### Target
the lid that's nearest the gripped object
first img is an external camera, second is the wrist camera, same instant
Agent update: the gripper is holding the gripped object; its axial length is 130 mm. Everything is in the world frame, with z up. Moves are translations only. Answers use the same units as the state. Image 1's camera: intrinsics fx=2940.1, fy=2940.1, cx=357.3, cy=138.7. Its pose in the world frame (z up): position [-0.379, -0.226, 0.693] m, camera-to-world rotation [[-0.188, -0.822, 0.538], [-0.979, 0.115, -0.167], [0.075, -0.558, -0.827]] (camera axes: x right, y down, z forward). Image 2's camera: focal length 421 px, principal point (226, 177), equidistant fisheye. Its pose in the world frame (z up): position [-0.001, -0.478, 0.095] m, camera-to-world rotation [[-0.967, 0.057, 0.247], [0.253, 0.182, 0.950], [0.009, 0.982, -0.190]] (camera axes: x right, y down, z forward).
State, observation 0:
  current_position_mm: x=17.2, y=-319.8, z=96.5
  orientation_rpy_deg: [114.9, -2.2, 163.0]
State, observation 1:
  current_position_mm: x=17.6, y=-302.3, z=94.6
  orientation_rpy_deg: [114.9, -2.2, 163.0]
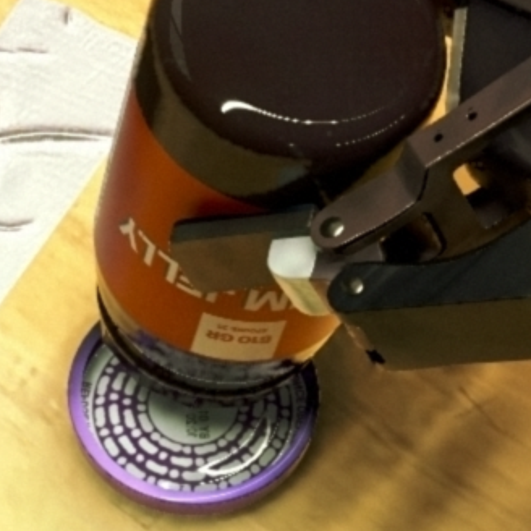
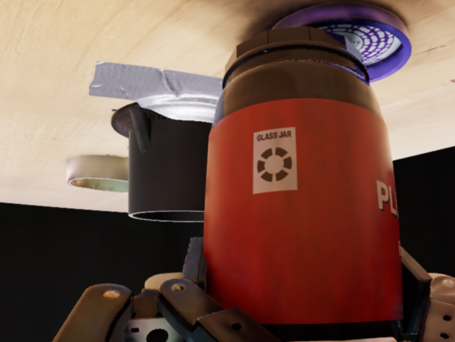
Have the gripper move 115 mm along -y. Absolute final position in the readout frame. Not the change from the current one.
x=17.6, y=-417.3, z=94.6

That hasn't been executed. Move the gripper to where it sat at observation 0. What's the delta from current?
x=-0.4, y=-17.5, z=1.9
